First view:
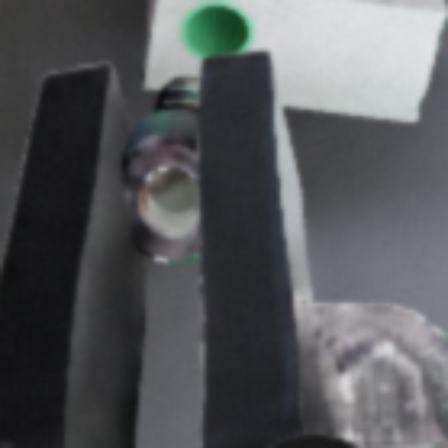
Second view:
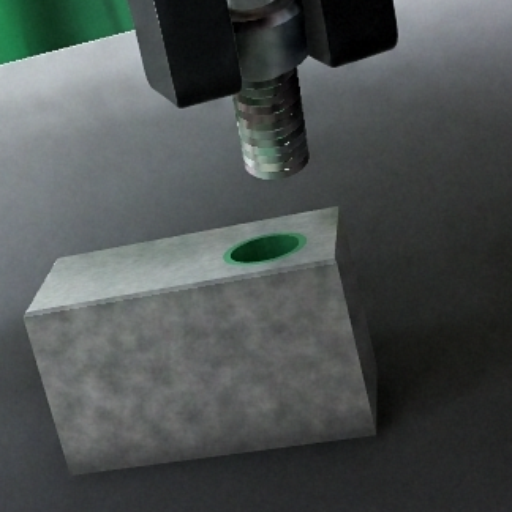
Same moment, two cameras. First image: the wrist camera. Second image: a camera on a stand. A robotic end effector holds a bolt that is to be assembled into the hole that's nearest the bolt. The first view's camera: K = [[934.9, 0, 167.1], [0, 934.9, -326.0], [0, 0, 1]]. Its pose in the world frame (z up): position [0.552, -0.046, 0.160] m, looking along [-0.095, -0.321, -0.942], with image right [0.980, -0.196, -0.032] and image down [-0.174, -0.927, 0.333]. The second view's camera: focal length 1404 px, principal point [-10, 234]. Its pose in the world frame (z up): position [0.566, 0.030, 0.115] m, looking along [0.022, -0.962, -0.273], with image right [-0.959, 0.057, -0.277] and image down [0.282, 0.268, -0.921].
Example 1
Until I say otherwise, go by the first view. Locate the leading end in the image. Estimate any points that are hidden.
[187, 107]
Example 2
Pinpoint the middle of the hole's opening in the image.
[217, 31]
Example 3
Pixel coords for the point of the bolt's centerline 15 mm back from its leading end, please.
[178, 161]
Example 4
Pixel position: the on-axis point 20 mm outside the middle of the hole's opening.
[220, 152]
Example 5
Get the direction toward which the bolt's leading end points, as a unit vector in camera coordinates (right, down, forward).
[0.09, 0.07, 0.99]
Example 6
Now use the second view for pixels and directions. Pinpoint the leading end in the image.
[276, 158]
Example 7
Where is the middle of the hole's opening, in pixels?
[264, 248]
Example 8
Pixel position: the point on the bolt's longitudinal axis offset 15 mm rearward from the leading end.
[260, 59]
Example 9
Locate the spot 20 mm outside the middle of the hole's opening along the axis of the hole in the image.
[226, 94]
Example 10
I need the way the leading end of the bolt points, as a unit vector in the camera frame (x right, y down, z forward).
[0.25, 0.73, 0.63]
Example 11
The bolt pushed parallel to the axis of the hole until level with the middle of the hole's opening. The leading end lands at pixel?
[294, 232]
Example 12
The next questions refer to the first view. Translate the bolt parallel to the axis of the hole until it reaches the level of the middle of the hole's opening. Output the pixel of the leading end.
[188, 52]
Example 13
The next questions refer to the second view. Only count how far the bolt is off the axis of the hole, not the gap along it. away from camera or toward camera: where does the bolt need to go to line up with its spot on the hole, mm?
toward camera, 3.5 mm
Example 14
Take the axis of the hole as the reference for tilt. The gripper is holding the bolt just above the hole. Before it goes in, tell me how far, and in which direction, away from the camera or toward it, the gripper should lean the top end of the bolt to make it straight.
23.3 degrees, away from the camera
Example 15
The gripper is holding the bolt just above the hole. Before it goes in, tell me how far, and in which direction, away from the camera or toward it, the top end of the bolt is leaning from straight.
23.3 degrees, toward the camera
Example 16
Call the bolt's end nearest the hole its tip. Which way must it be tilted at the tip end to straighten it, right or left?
right
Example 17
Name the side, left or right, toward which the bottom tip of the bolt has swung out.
left
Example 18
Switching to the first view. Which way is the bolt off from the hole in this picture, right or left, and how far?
Left, 3.9 mm
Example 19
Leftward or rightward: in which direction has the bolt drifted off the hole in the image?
Leftward
